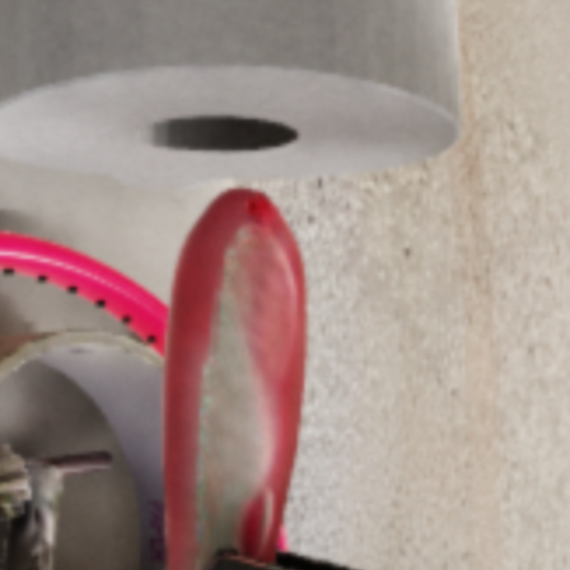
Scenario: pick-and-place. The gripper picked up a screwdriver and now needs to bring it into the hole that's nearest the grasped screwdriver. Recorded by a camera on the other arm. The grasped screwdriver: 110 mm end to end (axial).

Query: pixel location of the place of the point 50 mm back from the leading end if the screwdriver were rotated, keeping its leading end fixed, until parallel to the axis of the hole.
(247, 521)
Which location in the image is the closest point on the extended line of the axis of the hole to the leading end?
(218, 207)
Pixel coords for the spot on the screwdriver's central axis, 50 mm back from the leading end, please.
(223, 520)
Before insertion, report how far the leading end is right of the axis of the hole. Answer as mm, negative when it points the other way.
4.0
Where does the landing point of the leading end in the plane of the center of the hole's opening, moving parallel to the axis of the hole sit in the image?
(242, 111)
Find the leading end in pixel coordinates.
(244, 190)
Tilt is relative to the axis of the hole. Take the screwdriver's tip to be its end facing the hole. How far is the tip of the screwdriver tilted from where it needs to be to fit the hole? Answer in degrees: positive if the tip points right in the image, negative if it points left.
+4°
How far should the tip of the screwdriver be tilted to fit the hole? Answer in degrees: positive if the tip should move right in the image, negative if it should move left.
-4°
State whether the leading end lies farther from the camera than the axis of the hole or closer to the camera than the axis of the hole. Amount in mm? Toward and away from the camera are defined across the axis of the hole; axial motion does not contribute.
Can't tell exactly from this view: somewhere between 20.0 mm closer and 9.0 mm closer. I'd look again from closer, or from another side.
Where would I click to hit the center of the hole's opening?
(216, 135)
